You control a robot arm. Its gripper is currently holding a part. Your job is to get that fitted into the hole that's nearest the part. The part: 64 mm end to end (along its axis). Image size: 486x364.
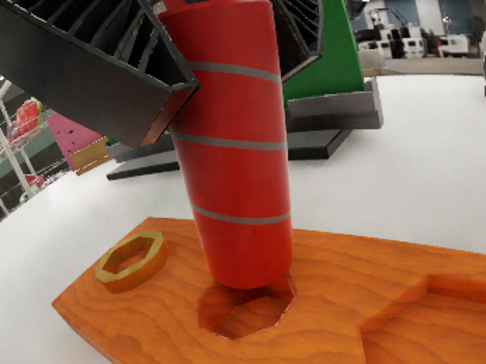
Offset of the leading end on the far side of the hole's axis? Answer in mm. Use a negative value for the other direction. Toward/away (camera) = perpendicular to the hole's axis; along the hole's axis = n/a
8

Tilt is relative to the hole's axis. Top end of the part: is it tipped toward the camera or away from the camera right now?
toward

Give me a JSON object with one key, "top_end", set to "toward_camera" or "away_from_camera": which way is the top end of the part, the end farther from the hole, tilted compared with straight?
{"top_end": "toward_camera"}

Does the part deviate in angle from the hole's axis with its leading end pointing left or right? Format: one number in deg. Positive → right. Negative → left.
-8
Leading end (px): (250, 259)
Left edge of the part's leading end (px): (208, 271)
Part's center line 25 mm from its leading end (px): (237, 179)
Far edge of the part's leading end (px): (240, 235)
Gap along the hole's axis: 5 mm
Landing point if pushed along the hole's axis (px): (255, 271)
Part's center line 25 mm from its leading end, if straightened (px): (219, 179)
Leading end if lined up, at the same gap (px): (238, 284)
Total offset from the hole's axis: 10 mm
